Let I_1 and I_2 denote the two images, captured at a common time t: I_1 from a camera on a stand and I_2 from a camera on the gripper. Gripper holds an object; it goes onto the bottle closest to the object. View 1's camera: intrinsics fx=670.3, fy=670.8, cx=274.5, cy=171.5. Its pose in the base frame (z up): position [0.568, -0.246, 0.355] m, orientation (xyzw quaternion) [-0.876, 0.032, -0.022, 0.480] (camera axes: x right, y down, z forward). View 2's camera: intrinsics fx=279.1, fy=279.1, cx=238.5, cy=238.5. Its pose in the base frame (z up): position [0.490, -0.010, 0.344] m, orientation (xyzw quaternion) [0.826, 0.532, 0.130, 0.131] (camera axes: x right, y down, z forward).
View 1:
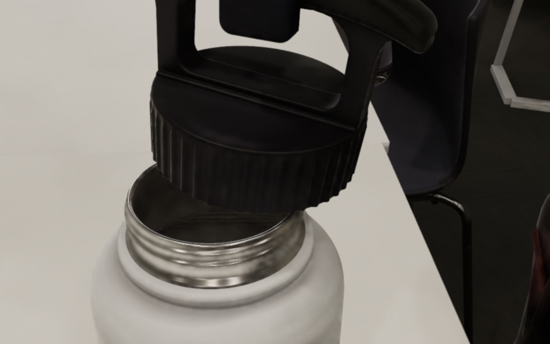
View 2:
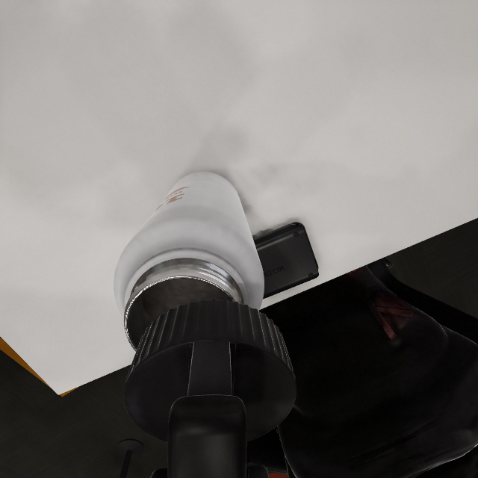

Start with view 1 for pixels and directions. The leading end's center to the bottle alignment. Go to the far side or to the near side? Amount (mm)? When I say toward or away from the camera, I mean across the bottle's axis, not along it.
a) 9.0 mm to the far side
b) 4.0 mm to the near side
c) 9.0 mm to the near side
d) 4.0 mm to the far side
c

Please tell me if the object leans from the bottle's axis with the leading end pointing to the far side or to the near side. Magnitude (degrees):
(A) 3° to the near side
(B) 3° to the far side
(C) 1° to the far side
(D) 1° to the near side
B

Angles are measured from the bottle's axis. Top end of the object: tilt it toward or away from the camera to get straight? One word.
away

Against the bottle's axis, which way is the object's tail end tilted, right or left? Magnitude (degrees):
right, 6°

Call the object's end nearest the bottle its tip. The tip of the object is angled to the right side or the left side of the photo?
It is angled to the left side.

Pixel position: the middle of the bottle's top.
(214, 191)

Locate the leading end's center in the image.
(254, 150)

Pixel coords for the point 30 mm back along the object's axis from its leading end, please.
(263, 70)

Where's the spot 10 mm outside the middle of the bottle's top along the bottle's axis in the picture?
(213, 165)

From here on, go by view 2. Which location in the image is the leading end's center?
(213, 355)

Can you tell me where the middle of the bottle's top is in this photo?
(184, 327)

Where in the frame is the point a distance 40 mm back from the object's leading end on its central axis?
(210, 452)

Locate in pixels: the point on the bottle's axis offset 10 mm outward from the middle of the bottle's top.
(182, 342)

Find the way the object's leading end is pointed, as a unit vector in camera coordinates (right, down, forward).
[-0.06, -0.46, 0.89]

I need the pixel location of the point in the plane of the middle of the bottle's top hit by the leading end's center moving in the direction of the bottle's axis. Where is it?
(213, 341)

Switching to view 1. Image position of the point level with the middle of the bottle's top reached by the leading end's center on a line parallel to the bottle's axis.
(254, 175)
